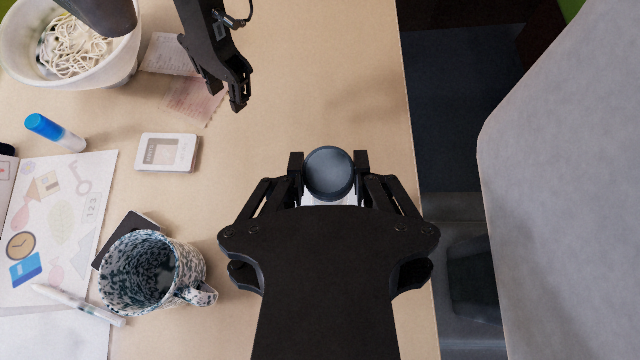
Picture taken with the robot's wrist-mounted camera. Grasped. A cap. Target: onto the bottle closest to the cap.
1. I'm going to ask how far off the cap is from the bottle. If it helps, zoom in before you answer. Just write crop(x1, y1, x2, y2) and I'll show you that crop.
crop(240, 120, 380, 260)
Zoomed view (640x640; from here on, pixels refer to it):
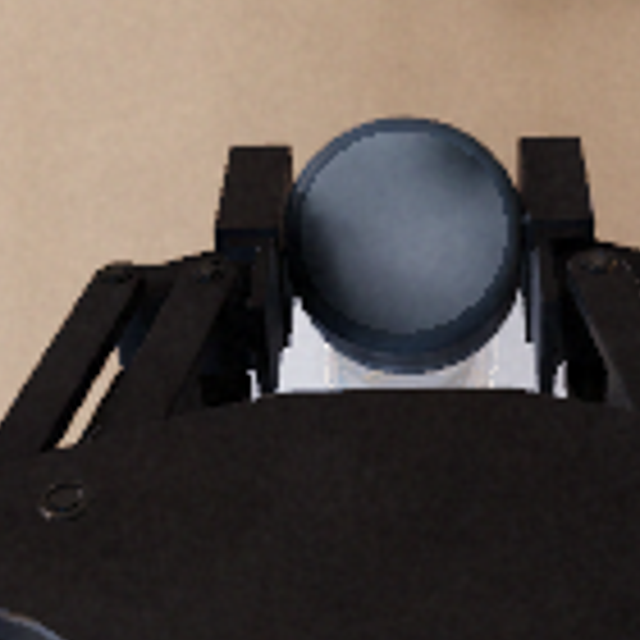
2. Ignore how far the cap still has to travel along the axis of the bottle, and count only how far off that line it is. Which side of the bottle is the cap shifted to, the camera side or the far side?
The camera side, 7.6 mm.
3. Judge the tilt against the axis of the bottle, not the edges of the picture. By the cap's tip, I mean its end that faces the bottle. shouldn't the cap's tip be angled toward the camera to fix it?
yes
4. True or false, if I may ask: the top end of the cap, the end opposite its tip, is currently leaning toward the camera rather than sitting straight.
True
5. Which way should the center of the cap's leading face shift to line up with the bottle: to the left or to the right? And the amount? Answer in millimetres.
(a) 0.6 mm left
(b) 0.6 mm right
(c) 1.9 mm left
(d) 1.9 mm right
c
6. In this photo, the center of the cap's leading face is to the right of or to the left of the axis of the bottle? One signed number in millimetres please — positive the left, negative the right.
-1.9
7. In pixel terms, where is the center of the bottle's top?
[403, 330]
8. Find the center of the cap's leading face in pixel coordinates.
[407, 261]
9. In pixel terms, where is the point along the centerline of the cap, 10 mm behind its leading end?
[404, 244]
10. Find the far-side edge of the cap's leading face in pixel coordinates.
[393, 152]
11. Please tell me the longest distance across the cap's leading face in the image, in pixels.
230
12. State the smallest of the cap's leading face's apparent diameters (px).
223
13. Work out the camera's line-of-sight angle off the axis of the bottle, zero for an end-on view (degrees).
16
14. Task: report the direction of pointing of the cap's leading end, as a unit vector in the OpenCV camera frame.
[0.07, 0.21, 0.98]
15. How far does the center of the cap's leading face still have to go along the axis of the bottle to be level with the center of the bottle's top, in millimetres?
Unclear at this size: roughly 45 to 71 mm. A closer look would settle it.
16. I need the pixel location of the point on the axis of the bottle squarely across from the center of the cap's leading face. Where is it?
[387, 210]
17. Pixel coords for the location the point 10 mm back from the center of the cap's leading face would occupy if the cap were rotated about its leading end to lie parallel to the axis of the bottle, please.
[405, 236]
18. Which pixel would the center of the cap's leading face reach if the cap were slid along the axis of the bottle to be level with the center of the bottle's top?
[420, 371]
